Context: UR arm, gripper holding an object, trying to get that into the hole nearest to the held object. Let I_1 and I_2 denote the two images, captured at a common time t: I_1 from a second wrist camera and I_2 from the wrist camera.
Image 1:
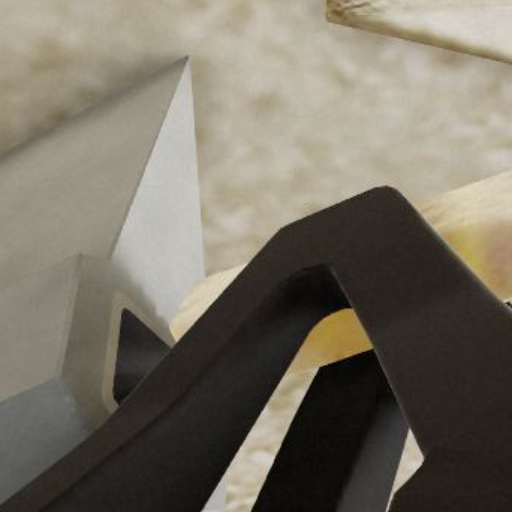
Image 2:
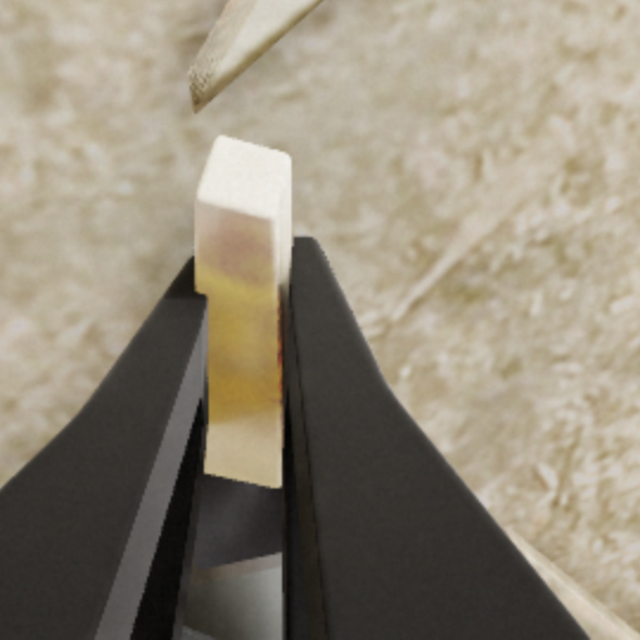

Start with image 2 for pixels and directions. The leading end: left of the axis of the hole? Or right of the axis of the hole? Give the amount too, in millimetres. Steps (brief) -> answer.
Leading end at (247, 445), hole at (245, 505)
Gap along the axis ≈ 5.2 mm
Pushed straight in, it lands at (247, 474)
Its miss has a component of 2.2 px right
Scale that way ≈ 7.77 px/mm
Offset = 2.2 / 7.77 = 0.3 mm
Answer: right, 0.3 mm
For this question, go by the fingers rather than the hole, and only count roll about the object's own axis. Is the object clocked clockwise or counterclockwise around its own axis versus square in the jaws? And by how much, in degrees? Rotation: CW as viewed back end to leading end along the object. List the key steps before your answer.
Across its leading end, its midline runs from (205, 437) to (289, 453)
Square in the fingers, that would run from (204, 445) to (290, 445)
So it's rolled about 10° clockwise
Answer: clockwise, 10°
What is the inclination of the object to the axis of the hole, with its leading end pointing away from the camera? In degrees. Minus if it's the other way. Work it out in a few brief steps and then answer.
If it were straight, the object would be seen about 37° from end-on
It's seen about 31° from end-on
Its back end leans 37 - 31 = 6° toward the camera, so its leading end points away from the camera
Answer: 6
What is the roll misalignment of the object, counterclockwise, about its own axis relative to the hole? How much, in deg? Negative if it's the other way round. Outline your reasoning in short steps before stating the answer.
Across its leading end, its midline runs from (205, 437) to (289, 453)
Matched to the hole, that would run from (204, 454) to (289, 436)
So it's rolled about 21° clockwise
Answer: -21
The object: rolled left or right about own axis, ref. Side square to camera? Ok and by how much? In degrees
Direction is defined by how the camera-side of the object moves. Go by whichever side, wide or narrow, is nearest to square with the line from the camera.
left, 14°
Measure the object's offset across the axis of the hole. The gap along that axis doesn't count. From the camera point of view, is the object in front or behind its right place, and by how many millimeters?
Behind, 4.1 mm
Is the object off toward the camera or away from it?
away
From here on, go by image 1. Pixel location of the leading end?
(200, 342)
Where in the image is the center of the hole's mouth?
(155, 383)
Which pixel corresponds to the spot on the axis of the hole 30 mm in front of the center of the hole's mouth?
(392, 284)
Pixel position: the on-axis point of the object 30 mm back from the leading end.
(436, 260)
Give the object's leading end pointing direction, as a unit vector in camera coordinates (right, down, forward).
[-0.85, 0.35, 0.40]
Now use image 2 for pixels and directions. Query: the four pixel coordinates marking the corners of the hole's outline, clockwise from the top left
(185, 467), (290, 448), (309, 546), (192, 572)
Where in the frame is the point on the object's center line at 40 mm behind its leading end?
(246, 217)
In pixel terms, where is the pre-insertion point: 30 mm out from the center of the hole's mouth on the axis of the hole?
(245, 322)
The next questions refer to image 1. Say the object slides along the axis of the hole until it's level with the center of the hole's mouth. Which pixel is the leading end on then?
(163, 358)
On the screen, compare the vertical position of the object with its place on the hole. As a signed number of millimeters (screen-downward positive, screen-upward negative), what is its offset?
-2.2 mm
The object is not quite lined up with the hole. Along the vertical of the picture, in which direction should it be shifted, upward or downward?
Downward
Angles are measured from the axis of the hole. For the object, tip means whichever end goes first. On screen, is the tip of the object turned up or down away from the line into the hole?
up
